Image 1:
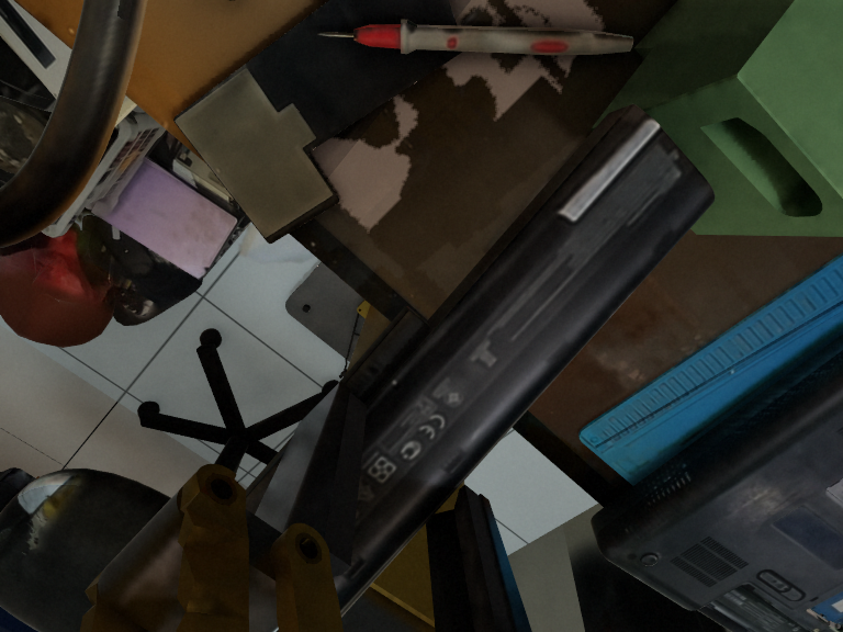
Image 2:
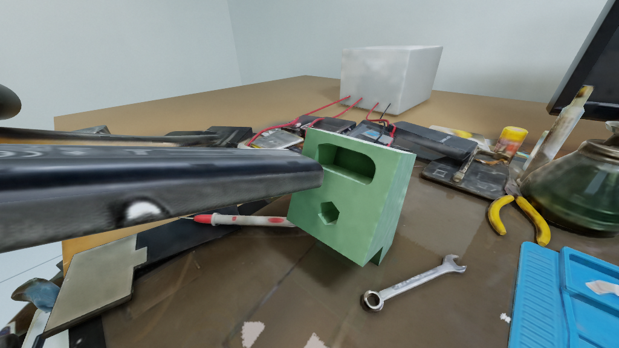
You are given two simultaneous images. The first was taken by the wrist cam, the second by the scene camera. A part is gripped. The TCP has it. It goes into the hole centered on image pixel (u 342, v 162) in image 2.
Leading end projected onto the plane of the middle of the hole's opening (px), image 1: (692, 124)
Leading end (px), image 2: (299, 166)
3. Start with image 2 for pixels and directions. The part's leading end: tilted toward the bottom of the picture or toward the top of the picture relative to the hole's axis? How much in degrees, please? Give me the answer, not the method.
1° up
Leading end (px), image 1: (667, 155)
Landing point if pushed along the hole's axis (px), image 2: (310, 166)
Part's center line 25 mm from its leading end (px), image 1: (617, 212)
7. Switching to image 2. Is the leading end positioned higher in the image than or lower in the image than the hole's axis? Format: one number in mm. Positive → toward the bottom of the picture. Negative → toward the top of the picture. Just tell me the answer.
2.2
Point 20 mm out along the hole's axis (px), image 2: (327, 162)
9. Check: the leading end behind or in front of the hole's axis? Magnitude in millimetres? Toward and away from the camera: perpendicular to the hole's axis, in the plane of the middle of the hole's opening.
27.7 mm behind
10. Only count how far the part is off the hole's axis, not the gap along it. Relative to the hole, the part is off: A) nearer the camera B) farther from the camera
B
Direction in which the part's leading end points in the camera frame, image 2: [0.64, -0.08, 0.76]
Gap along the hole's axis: 13.2 mm
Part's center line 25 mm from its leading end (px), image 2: (272, 168)
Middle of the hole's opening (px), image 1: (766, 170)
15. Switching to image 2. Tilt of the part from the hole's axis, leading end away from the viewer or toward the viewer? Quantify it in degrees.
4° toward
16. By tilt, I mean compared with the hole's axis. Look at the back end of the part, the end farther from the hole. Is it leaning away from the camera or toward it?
Away
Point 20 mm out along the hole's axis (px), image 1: (728, 219)
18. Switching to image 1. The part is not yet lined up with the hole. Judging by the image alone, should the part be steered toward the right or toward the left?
Toward the right
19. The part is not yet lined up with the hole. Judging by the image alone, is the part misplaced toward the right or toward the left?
Toward the left
